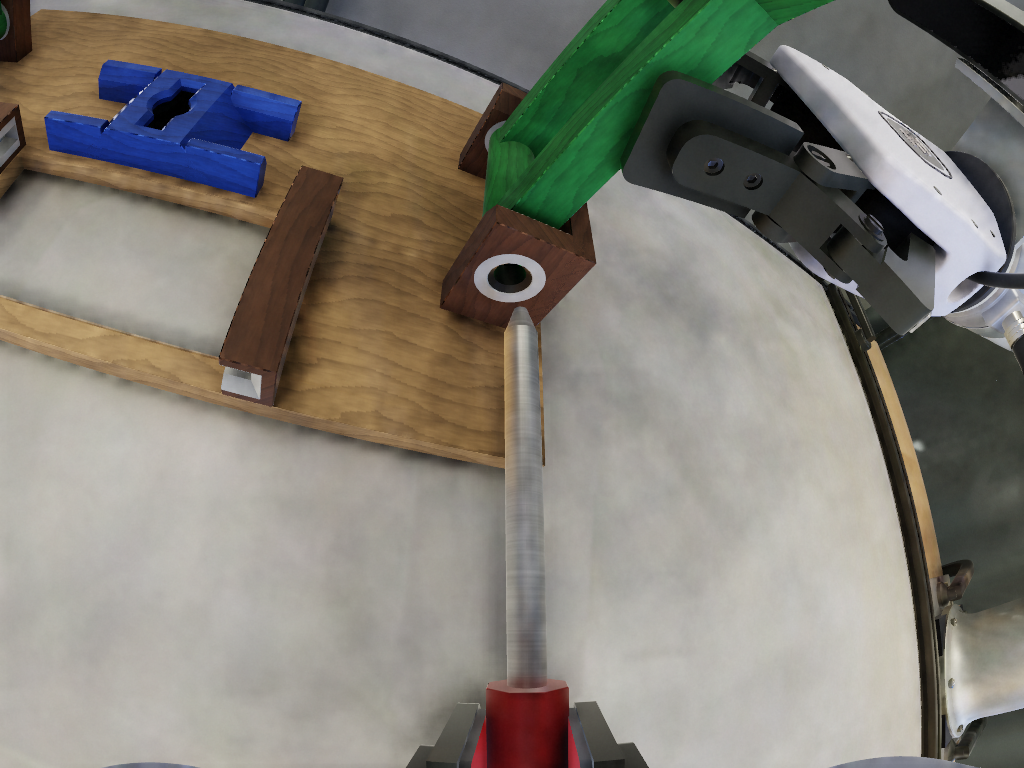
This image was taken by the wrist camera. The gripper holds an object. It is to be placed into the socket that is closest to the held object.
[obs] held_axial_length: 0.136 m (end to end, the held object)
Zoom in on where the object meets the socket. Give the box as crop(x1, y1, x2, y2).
crop(420, 240, 610, 430)
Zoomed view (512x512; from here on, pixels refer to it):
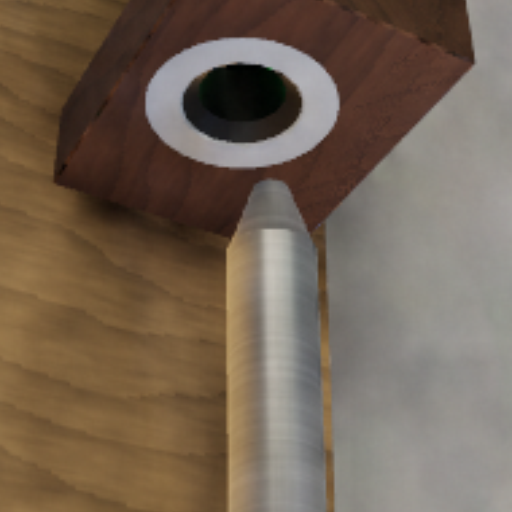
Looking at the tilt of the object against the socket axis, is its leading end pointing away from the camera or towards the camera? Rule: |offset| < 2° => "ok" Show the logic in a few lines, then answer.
If it were straight, the object would be seen about 52° from end-on
It's seen about 57° from end-on
Its tail end leans 57 - 52 = 5° away from the camera, so its leading end points towards the camera
=> Towards
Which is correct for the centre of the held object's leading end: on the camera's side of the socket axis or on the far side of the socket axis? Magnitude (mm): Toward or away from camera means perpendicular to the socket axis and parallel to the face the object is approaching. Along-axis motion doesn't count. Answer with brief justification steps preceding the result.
Leading end at (270, 187), socket at (241, 104)
Gap along the axis ≈ 11.5 mm
Pushed straight in, it lands at (269, 104)
Its miss has a component of 0.1 px away from the camera
Scale that way ≈ 6.12 px/mm
Offset = 0.1 / 6.12 = 0.0 mm
=> 0.0 mm
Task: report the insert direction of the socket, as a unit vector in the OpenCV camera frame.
[0.00, -0.87, 0.49]
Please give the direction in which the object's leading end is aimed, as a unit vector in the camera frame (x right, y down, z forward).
[-0.01, -0.91, 0.41]
